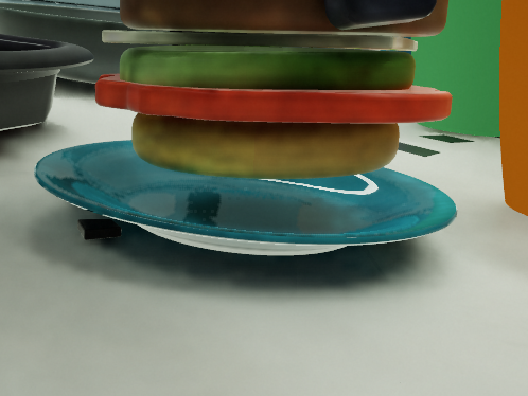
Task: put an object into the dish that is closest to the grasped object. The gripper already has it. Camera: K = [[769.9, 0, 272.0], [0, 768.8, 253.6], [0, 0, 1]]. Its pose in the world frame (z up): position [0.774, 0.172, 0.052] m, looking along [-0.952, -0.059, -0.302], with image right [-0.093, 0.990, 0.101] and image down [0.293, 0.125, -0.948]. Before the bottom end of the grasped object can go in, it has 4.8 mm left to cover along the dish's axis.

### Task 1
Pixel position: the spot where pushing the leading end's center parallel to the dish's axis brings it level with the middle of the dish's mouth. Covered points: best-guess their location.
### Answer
[263, 180]
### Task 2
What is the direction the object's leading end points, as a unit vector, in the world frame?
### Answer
[0.03, 0.08, -1.00]
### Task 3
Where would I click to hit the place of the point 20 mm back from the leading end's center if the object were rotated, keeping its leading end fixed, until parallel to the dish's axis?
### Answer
[274, 75]
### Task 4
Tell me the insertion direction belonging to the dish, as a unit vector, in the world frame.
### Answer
[0.00, 0.00, -1.00]
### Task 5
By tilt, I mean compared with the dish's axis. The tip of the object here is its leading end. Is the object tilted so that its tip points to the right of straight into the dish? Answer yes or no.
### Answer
yes
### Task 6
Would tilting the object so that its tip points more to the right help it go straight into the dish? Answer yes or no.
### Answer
no
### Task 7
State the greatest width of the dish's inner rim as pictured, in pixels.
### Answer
384 px
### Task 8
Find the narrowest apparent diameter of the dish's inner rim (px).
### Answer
81 px
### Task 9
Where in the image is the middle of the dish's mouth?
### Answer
[248, 177]
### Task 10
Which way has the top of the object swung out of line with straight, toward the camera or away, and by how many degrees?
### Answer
Away from the camera, 2°
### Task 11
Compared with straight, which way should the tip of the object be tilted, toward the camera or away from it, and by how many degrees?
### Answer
Away from the camera, 2°
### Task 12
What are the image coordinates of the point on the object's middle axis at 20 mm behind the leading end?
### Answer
[267, 74]
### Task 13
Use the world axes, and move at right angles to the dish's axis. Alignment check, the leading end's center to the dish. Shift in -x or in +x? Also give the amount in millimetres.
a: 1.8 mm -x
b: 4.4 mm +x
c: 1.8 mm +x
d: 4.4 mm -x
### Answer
a
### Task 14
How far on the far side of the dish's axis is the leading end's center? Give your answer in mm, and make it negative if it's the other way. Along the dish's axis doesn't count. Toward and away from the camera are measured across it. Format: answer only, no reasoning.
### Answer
-2.2
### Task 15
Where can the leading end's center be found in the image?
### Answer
[265, 161]
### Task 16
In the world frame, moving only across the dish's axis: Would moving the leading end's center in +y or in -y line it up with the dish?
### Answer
-y
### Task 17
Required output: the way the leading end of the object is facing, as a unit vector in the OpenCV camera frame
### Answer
[-0.03, 0.96, 0.27]
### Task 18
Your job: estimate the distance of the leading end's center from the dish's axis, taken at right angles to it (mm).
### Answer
4.3 mm
